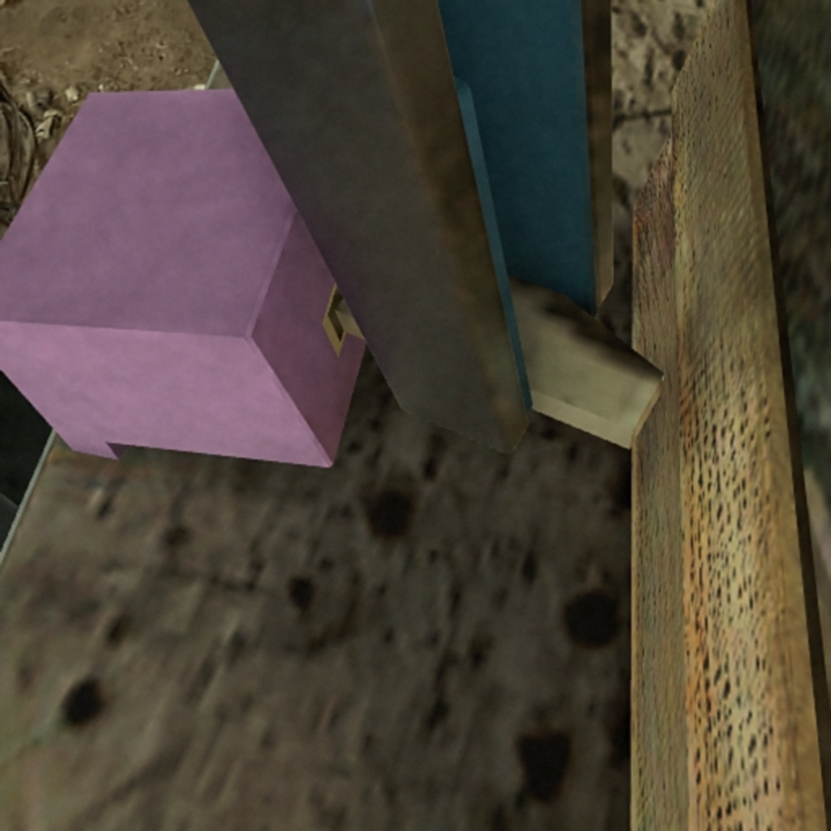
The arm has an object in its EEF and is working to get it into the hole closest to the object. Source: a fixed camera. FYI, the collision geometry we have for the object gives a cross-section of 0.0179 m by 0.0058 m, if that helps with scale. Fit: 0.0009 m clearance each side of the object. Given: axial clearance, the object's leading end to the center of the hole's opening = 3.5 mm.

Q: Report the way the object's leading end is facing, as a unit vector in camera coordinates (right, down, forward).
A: [-0.84, -0.39, 0.39]
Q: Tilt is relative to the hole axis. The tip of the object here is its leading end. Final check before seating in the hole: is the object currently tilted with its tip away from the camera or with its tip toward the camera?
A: It is tilted with its tip 13.0° away from the camera.
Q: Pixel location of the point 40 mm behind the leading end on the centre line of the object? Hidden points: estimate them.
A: (594, 367)
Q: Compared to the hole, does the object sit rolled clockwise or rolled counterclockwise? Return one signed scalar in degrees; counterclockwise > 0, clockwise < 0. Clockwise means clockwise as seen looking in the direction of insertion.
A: 0.0
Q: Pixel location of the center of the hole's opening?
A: (348, 280)
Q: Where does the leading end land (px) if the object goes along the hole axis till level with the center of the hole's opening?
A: (349, 279)
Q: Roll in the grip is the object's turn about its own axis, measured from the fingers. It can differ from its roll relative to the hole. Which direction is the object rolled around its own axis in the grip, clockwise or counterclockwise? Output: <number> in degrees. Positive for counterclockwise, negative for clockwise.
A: +0.7
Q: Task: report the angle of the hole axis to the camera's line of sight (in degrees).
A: 69.8 degrees
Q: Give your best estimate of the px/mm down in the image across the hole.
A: 6.1
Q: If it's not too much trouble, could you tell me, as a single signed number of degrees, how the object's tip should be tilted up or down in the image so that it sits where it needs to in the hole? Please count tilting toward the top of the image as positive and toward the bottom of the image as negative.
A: -15.8°
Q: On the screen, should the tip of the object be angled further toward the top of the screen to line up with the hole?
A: No
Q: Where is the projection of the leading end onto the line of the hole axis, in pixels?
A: (368, 281)
